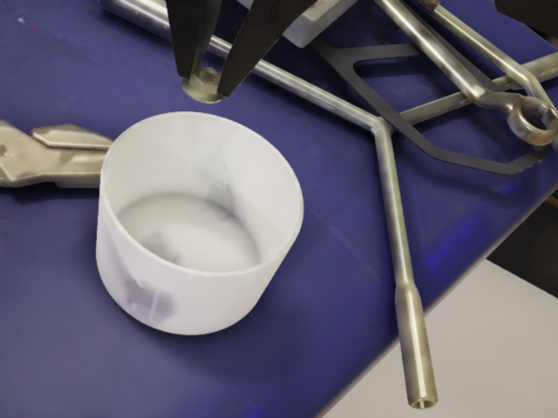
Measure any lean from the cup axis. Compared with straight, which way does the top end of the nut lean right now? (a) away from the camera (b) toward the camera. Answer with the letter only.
a
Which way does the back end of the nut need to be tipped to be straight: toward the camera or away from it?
The back end needs to be tipped toward the camera.
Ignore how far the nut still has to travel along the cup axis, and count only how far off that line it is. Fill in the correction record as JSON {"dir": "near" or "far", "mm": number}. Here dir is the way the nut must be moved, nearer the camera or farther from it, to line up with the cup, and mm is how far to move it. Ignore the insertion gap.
{"dir": "near", "mm": 17}
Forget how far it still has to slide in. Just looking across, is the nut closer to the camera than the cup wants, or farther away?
farther away
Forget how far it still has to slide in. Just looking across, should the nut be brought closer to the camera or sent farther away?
closer
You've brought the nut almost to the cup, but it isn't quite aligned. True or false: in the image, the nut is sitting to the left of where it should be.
True
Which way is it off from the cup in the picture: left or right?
Left
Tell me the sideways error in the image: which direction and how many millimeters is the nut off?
Left, 10 mm
